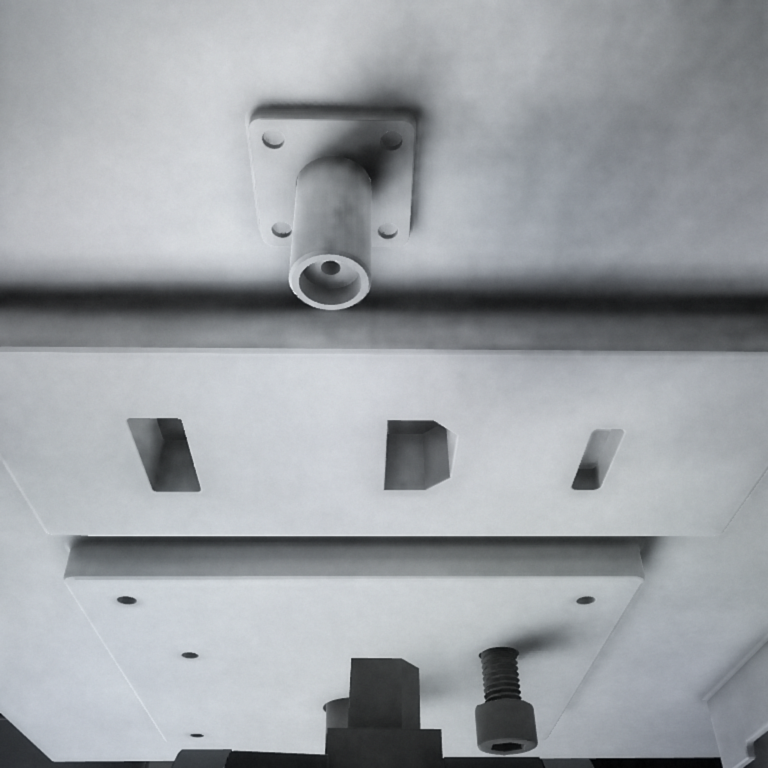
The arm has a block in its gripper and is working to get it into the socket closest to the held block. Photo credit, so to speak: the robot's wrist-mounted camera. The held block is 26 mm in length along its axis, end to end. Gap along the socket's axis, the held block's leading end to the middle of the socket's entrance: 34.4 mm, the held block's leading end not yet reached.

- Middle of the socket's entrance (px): (419, 458)
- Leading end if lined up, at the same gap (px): (429, 691)
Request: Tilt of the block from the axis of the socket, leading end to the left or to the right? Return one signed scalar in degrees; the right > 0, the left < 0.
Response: +1
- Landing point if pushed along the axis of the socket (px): (382, 464)
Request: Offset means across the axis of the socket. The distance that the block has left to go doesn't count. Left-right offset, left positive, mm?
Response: 5.5 mm
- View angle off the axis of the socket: 57 deg
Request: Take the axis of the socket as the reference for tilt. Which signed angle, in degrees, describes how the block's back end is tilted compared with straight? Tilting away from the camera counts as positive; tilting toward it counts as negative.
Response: -14°
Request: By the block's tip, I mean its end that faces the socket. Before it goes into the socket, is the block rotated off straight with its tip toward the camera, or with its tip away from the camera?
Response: It's rotated with its tip away from the camera.
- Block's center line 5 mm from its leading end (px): (384, 734)
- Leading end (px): (385, 696)
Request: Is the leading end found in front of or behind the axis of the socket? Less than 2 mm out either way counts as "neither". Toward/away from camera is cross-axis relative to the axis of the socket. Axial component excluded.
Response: neither
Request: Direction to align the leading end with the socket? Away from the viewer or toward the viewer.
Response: Toward
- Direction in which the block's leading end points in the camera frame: [0.01, -0.61, 0.79]
